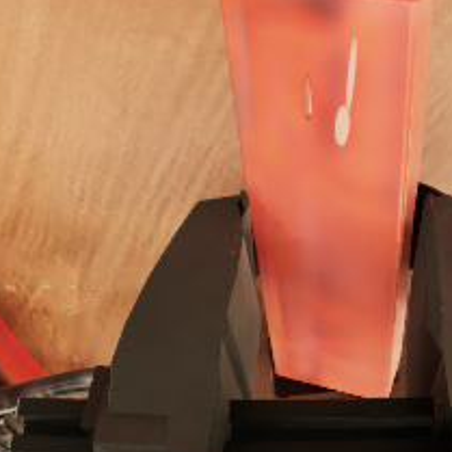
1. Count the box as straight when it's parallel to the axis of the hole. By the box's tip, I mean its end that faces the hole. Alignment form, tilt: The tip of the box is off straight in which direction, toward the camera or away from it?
The tip is off straight by 7° toward the camera.
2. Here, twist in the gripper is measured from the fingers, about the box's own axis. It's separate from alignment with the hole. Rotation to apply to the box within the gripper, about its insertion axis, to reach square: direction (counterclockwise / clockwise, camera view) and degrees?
counterclockwise, 18°
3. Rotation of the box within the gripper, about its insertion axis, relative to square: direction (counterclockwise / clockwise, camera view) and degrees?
clockwise, 18°
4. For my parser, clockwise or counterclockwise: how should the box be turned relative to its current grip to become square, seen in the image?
counterclockwise
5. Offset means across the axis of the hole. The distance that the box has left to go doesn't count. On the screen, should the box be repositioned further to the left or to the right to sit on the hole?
It should be repositioned further to the left.
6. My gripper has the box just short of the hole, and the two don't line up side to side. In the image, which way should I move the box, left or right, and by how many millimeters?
Left, 1.6 mm
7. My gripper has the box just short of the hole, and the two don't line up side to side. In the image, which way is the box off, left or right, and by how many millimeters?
Right, 1.6 mm
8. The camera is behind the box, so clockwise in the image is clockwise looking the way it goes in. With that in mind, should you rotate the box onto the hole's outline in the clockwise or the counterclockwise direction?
Rotate it in the counterclockwise direction.
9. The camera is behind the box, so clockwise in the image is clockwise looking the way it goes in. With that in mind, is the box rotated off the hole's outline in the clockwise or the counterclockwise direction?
It's rotated off in the clockwise direction.
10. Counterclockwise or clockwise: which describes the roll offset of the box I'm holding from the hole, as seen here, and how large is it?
Clockwise, 25°.
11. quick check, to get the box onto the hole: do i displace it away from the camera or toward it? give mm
away from the camera, 2.7 mm
